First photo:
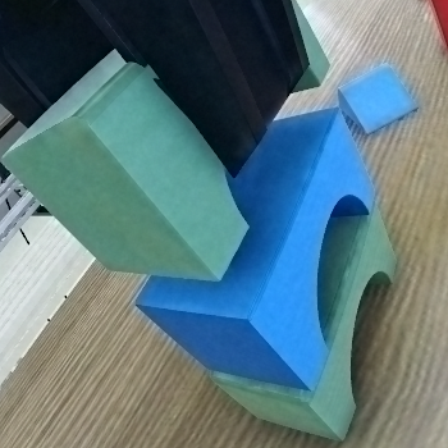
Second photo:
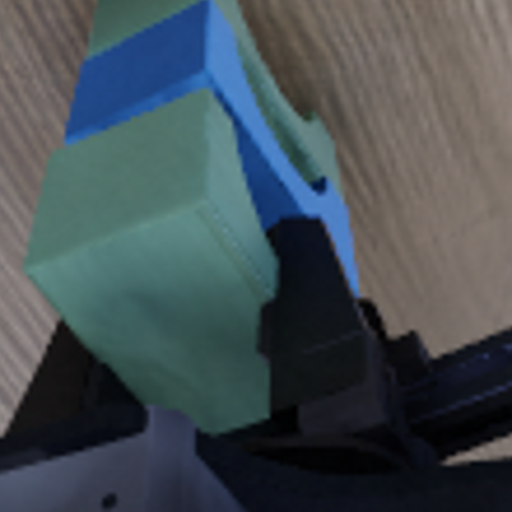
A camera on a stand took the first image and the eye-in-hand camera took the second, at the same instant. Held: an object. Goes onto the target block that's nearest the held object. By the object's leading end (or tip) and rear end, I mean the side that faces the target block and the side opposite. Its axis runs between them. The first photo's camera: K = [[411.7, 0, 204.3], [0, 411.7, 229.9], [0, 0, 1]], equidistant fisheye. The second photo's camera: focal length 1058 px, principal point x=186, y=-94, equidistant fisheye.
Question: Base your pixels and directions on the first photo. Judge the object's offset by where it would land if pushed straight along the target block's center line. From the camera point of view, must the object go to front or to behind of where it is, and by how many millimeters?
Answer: To front, 1.2 mm

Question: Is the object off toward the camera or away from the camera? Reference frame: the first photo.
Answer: away from the camera

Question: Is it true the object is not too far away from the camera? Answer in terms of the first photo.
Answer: No

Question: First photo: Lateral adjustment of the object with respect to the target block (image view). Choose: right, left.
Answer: Left

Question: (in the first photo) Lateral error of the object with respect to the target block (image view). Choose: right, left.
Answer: Right

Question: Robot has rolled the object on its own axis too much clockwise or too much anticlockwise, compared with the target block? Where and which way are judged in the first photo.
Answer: clockwise

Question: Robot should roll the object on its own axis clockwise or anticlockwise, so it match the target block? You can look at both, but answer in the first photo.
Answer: anticlockwise

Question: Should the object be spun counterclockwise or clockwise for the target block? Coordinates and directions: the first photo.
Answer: Counterclockwise
